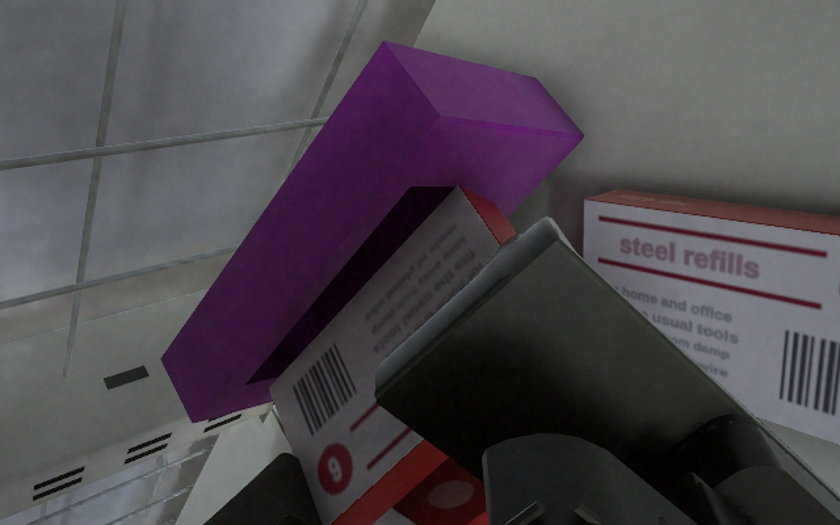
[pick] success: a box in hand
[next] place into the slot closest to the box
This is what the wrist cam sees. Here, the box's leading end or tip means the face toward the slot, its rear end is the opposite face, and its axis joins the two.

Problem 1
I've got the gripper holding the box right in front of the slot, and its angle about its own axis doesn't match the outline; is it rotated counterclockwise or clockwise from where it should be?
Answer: It's rotated 10° clockwise from where it should be.
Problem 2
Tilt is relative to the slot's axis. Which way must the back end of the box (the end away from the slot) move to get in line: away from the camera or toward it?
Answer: Away from the camera
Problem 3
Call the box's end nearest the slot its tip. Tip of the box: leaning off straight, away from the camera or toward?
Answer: Away
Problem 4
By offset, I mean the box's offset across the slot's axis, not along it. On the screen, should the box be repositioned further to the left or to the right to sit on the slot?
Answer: It should be repositioned further to the left.
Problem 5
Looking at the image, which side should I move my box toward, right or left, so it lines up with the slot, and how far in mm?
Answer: Left, 5.1 mm
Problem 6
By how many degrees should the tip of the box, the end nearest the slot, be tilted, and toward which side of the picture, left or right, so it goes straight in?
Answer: 4° to the left
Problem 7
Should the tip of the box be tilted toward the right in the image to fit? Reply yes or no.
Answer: no
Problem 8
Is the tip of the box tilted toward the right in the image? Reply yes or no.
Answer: yes
